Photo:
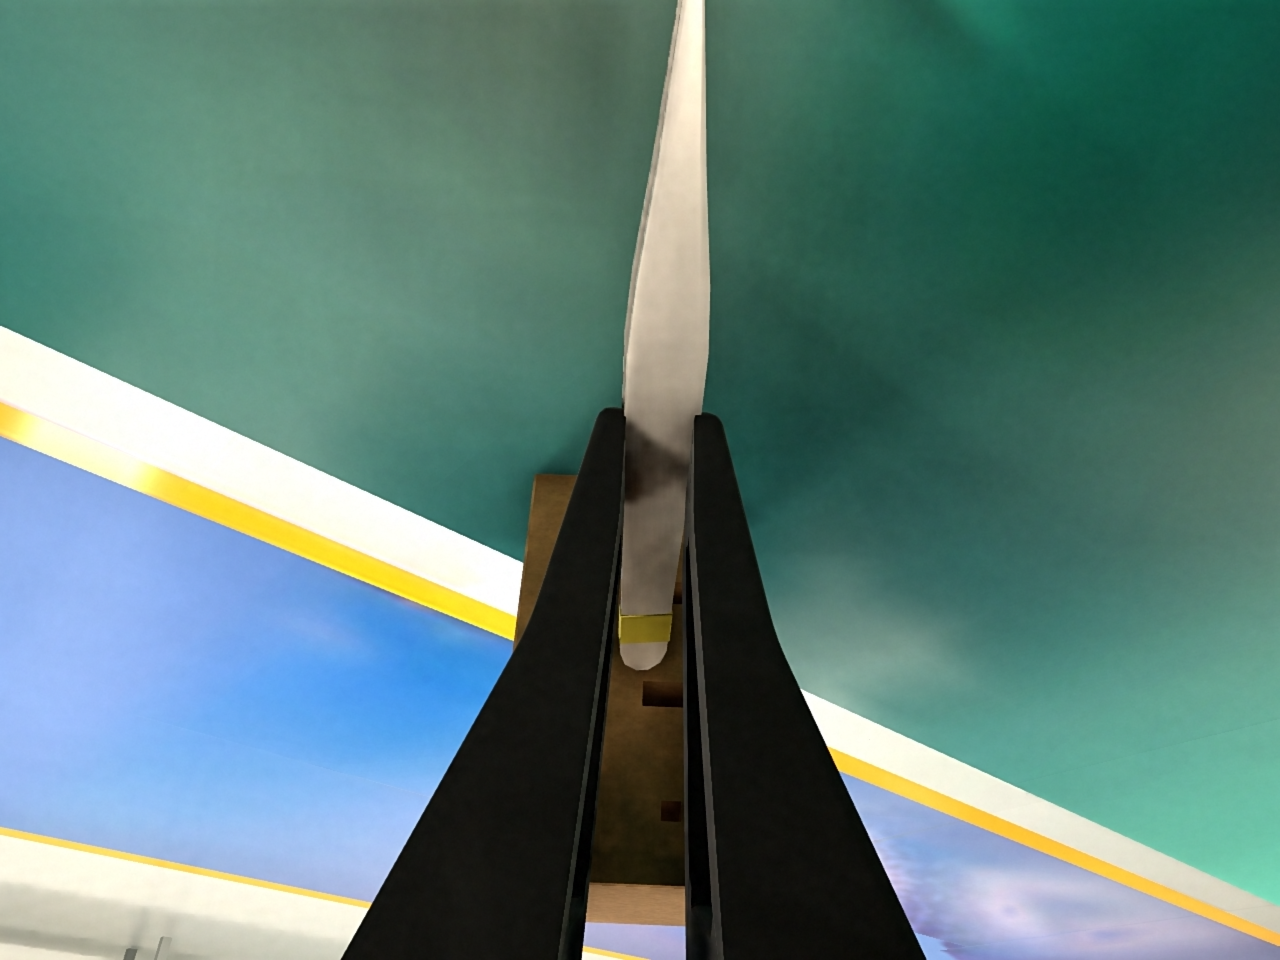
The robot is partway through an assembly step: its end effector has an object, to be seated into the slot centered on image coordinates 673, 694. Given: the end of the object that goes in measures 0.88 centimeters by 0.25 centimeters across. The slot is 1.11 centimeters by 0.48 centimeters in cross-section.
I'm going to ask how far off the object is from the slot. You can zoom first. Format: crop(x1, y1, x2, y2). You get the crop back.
crop(510, 510, 730, 730)
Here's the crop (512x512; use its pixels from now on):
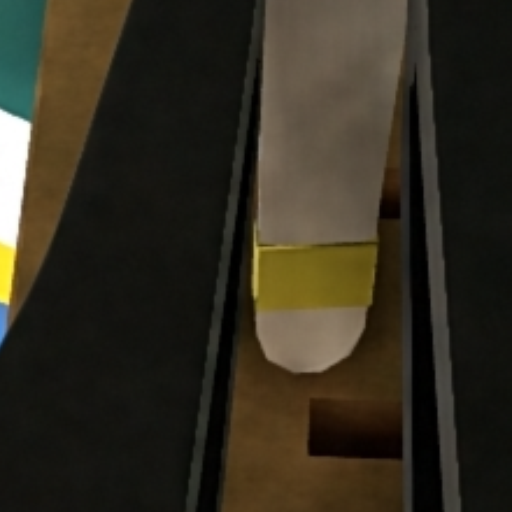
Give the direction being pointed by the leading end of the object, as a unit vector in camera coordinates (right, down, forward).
[-0.02, 0.63, 0.78]
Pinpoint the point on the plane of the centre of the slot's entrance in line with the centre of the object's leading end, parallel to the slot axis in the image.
(307, 369)
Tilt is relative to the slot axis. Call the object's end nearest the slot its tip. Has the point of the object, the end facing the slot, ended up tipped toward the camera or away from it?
Toward the camera
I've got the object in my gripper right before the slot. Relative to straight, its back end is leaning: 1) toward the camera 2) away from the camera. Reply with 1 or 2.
2
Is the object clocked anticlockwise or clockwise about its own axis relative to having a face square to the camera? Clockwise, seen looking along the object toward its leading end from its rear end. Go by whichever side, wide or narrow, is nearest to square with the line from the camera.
anticlockwise
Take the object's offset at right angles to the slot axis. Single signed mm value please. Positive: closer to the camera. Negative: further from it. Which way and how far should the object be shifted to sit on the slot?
4.6
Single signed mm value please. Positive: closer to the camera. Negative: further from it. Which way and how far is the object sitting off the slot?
-4.6
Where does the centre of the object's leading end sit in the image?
(307, 360)
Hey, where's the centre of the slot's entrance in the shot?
(379, 429)
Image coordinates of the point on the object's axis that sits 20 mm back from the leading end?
(314, 224)
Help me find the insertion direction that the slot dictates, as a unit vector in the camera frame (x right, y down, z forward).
[-0.01, 0.58, 0.81]
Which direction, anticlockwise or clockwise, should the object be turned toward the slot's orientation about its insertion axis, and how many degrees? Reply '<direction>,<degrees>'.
clockwise,6
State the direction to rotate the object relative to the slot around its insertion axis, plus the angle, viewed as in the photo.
clockwise, 6°
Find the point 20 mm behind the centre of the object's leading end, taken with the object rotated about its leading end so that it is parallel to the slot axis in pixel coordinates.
(310, 239)
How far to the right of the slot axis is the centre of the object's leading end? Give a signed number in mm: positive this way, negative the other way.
-6.0
